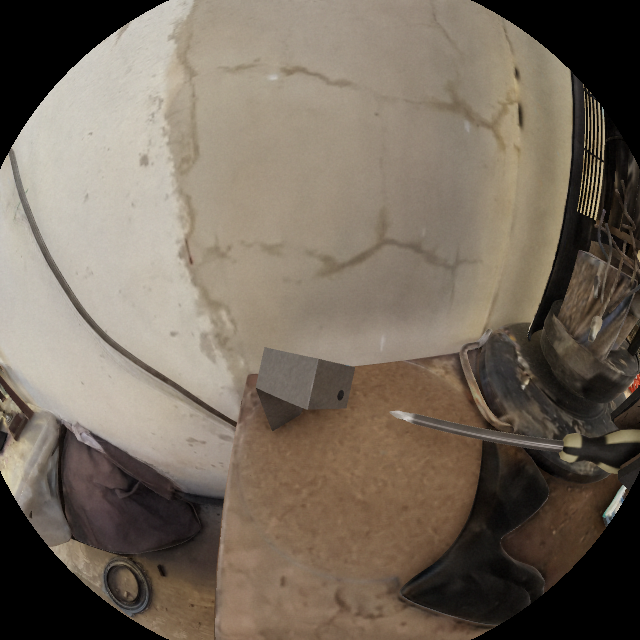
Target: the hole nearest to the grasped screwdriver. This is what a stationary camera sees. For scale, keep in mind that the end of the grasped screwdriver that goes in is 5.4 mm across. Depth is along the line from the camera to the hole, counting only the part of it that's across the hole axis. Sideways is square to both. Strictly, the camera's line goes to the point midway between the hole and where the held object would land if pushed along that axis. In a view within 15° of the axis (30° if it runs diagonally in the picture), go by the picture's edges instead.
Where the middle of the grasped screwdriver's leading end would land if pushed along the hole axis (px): [340, 398]
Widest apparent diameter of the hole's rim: 11 px
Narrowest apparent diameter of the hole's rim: 6 px
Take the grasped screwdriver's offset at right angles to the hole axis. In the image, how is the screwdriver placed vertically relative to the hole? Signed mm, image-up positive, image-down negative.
-1.9 mm
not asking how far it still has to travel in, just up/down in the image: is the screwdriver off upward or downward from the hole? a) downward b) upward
a
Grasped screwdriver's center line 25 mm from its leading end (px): [434, 423]
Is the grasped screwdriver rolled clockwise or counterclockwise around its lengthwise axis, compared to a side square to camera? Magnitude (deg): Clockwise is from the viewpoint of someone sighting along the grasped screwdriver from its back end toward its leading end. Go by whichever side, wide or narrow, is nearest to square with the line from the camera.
Unclear from this view: probably between 14° clockwise and 32° counterclockwise. A closer look or another angle would help.
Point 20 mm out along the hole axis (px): [369, 403]
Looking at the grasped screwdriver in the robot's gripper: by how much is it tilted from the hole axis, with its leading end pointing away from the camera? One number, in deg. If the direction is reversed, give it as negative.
-1
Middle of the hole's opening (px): [340, 395]
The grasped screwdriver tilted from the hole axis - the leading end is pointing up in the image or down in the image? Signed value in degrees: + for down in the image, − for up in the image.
-1
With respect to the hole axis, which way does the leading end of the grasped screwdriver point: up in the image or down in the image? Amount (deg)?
1° up
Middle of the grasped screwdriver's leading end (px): [389, 412]
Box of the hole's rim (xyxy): [337, 389, 343, 400]
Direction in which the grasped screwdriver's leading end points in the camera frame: [-0.75, -0.08, 0.66]
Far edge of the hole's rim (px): [343, 396]
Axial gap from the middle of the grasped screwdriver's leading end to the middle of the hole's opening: 32.6 mm
